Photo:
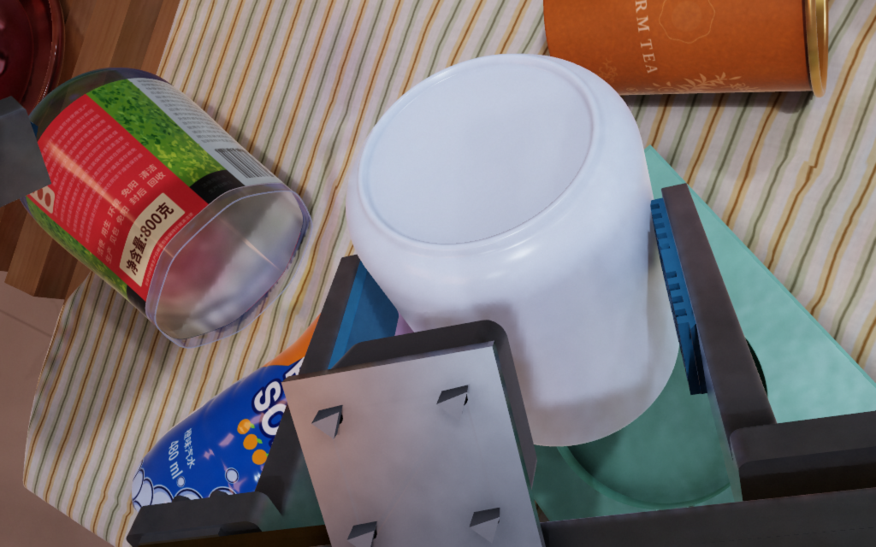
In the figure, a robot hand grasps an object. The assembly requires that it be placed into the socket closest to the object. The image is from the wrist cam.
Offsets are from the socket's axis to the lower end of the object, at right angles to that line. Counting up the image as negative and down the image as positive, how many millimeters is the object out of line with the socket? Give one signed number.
-20 mm

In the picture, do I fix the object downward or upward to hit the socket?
Fix it downward in the picture.

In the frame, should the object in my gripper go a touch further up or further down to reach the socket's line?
down

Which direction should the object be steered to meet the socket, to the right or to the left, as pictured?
It should be steered to the right.

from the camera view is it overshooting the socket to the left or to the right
to the left

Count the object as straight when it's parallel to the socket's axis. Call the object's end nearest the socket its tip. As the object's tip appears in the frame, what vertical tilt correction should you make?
Tip tilted up
